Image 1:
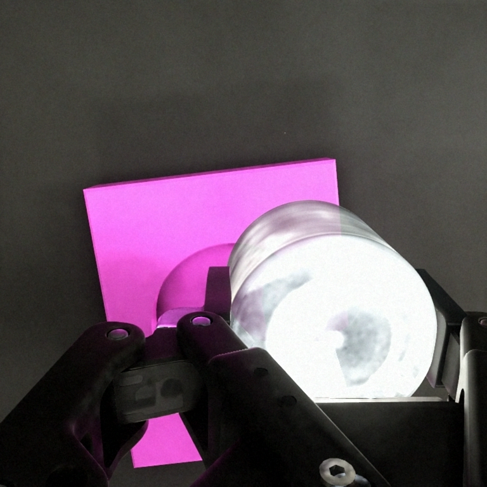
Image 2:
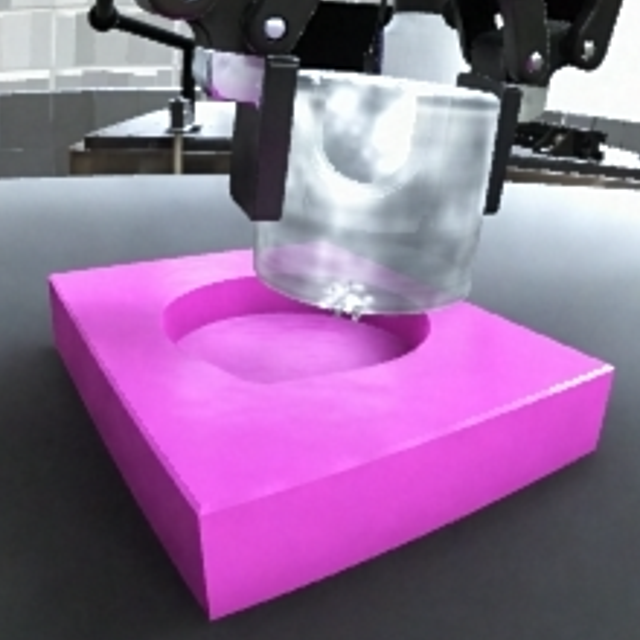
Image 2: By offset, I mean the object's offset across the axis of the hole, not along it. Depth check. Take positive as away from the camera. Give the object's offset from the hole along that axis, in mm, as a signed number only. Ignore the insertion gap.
+28.0
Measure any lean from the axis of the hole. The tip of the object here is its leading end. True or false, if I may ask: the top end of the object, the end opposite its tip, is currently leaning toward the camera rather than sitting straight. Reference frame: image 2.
True
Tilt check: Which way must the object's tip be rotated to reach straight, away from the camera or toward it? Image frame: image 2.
The tip must be rotated 3° toward the camera.
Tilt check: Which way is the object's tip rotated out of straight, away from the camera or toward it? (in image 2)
The tip is rotated 3° away from the camera.
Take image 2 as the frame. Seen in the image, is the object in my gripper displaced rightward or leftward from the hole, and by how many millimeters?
Rightward, 15.8 mm
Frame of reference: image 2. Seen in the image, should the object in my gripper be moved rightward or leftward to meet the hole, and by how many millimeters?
Leftward, 15.8 mm
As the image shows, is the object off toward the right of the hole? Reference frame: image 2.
Yes
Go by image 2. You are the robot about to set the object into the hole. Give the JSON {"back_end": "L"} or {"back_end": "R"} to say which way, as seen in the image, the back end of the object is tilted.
{"back_end": "R"}
